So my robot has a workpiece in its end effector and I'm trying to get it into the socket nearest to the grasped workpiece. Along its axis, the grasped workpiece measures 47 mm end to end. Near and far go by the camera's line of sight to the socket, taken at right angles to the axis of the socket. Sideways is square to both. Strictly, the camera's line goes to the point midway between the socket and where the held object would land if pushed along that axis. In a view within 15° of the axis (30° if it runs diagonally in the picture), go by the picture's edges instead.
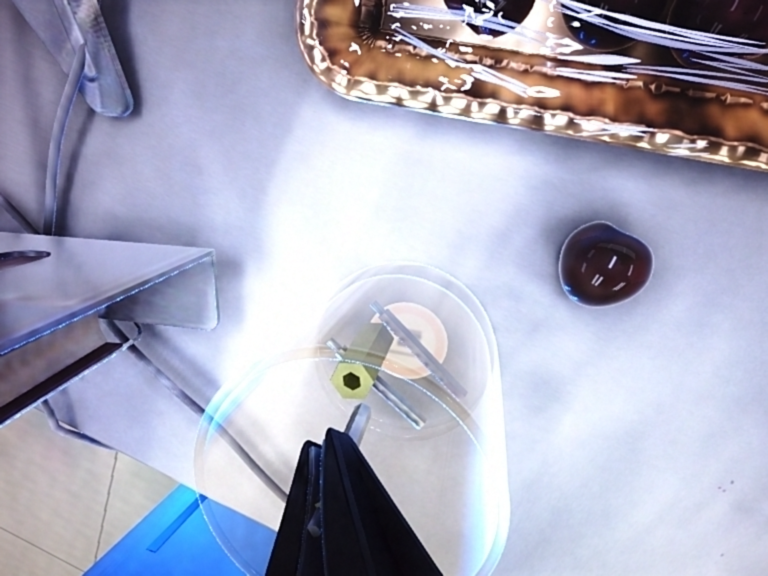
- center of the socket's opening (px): [351, 381]
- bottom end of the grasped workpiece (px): [363, 410]
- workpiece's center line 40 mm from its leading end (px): [323, 506]
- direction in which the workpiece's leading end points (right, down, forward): [0.19, -0.32, 0.93]
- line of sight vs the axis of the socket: 32°
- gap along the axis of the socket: 10.8 mm
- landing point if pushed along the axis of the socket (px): [371, 392]
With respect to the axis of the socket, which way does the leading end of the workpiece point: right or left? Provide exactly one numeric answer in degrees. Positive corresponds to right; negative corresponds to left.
-1
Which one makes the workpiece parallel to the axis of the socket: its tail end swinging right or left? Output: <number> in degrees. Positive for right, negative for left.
-1
